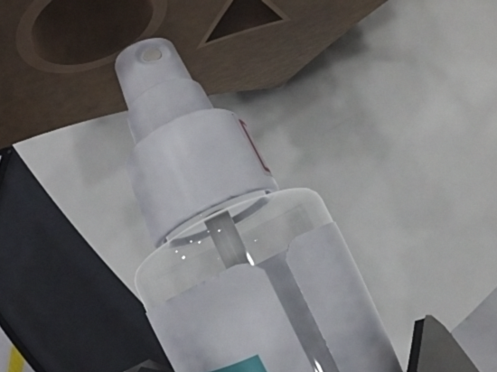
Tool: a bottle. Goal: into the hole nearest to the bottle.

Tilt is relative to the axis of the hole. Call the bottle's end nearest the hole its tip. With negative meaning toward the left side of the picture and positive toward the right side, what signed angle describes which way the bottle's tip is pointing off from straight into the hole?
-3°

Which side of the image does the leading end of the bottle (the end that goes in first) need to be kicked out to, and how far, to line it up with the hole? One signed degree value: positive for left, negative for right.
-3°

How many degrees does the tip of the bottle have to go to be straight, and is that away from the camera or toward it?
8°, toward the camera

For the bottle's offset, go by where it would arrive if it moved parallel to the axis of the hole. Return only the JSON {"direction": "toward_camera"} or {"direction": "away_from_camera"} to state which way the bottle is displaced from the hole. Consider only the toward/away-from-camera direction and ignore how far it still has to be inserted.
{"direction": "away_from_camera"}

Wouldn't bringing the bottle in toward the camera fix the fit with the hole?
Yes

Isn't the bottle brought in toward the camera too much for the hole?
No

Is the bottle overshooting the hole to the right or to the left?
right
